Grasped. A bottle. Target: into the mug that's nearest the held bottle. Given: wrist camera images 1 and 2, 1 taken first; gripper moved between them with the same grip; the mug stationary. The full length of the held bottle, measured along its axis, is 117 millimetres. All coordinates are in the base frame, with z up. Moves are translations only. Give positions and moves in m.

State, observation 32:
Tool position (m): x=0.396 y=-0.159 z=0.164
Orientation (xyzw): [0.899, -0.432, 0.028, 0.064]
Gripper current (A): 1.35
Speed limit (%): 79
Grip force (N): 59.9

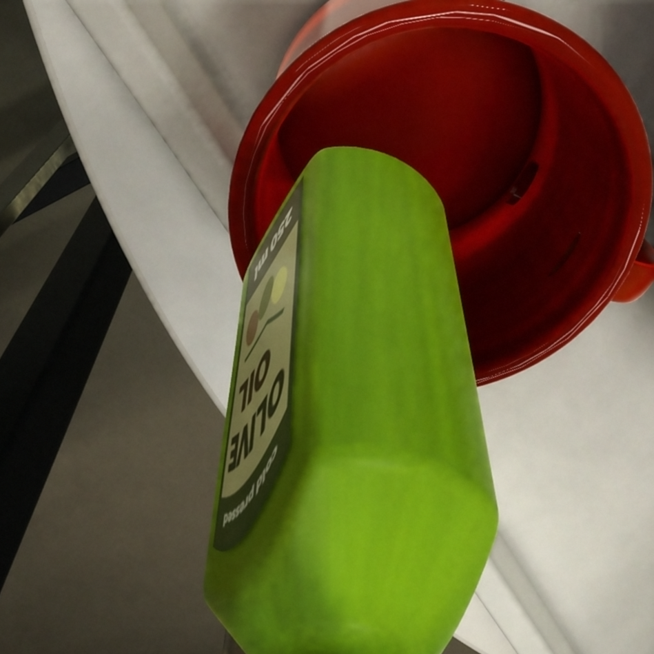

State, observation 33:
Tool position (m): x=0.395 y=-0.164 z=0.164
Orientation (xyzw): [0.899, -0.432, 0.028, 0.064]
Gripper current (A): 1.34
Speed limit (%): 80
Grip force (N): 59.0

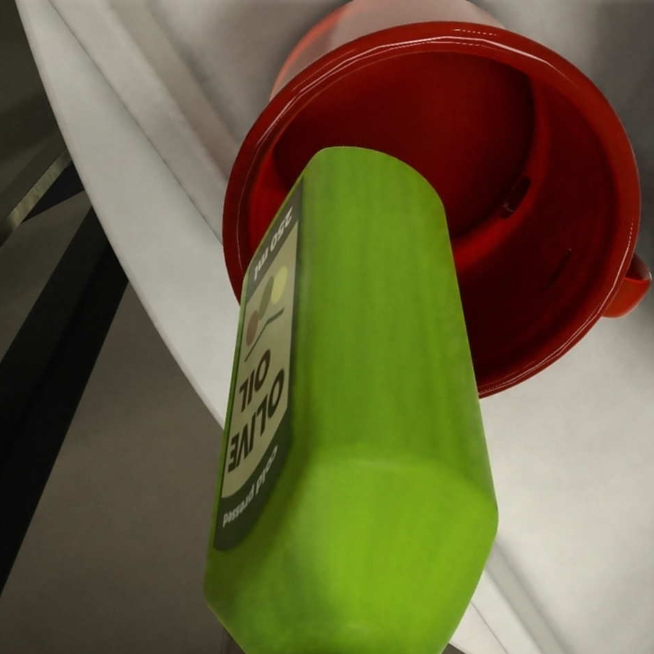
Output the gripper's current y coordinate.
-0.164 m
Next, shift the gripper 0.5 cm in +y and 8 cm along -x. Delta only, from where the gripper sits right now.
x=-0.080 y=0.005 z=0.000
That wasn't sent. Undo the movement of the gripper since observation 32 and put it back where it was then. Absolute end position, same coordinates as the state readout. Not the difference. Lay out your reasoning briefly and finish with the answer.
Now at x=0.395 y=-0.164 z=0.164
Move by x=0.001 y=0.005 z=0.000
x: 0.395 + 0.001 = 0.396
y: -0.164 + 0.005 = -0.159
z: 0.164 + 0.000 = 0.164
=> x=0.396 y=-0.159 z=0.164
